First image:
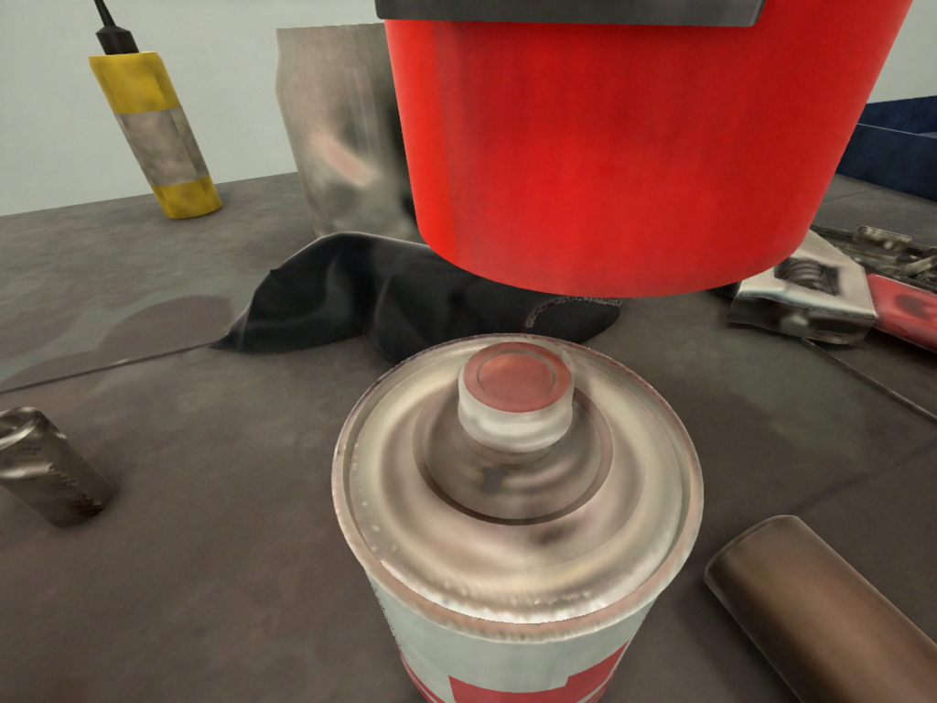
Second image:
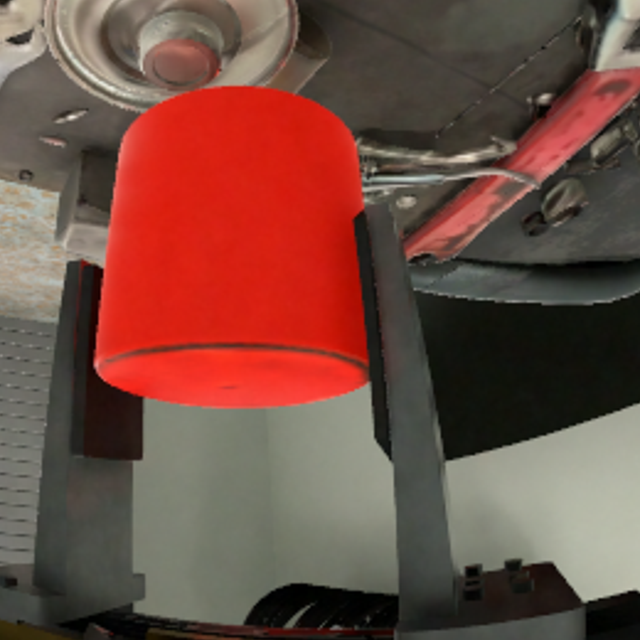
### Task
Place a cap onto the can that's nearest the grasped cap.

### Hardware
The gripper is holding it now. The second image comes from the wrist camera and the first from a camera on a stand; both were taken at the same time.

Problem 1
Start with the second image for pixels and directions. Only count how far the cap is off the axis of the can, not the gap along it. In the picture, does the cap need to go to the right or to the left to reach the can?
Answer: It needs to go to the left.
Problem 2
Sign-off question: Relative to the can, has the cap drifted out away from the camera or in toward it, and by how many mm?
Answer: Out away from the camera, 4.2 mm
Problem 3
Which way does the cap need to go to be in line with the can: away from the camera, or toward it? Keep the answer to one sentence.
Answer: It needs to go toward the camera.
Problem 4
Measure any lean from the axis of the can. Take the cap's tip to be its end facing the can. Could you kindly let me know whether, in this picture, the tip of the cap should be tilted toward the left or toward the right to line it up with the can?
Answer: The tip should be tilted toward the left.
